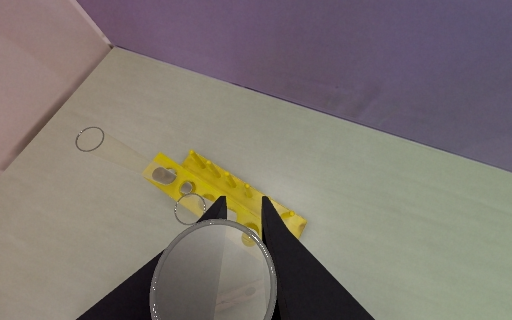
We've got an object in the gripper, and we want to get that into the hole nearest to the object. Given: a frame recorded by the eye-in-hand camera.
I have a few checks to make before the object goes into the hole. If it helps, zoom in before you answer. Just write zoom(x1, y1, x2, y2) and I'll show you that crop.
zoom(230, 170, 330, 270)
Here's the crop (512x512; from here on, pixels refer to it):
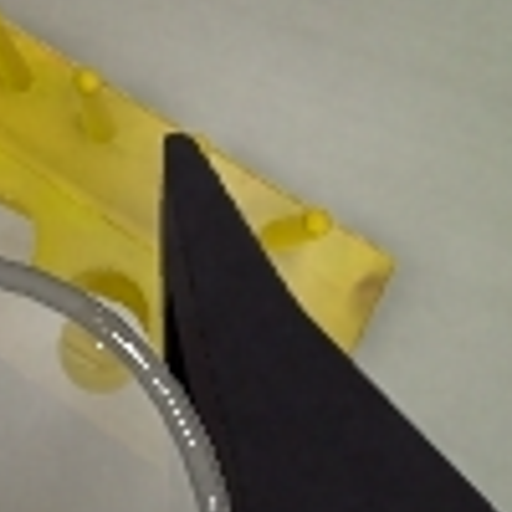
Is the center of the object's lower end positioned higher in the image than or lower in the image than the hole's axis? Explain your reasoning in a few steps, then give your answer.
Leading end at [102, 344], hole at [102, 319]
Gap along the axis ≈ 3.1 mm
Pushed straight in, it lands at [103, 344]
Its miss has a component of 25.1 px down in the image
Scale that way ≈ 4.63 px/mm
Offset = 25.1 / 4.63 = 5.4 mm
So: Lower
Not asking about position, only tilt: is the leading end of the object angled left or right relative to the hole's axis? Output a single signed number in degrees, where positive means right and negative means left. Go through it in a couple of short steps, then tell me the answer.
Leading end at [102, 344]
50 mm back along its center line: [95, 354]
If it were straight, that would be at [93, 357]
The difference has a component of 1.1 px right
At about 5.57 px/mm, that's 1.1 / 5.57 = 0.2 mm
Its tail end leans asin(0.2 / 50) = 0° that way
So: 0
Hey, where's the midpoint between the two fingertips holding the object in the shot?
[72, 174]
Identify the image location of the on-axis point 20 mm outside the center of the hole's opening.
[99, 321]
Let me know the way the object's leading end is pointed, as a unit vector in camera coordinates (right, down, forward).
[0.00, 0.35, 0.94]
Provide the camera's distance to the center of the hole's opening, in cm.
24.0 cm
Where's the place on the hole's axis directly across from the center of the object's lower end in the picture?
[102, 319]
